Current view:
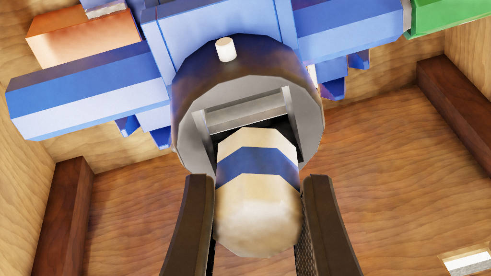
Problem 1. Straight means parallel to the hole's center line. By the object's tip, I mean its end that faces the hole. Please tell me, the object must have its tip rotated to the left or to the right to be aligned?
To the left.
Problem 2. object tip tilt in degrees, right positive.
9
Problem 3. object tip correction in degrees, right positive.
-9
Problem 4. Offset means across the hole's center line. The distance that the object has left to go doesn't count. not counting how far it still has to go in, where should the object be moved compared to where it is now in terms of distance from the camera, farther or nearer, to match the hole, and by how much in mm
nearer, 2 mm
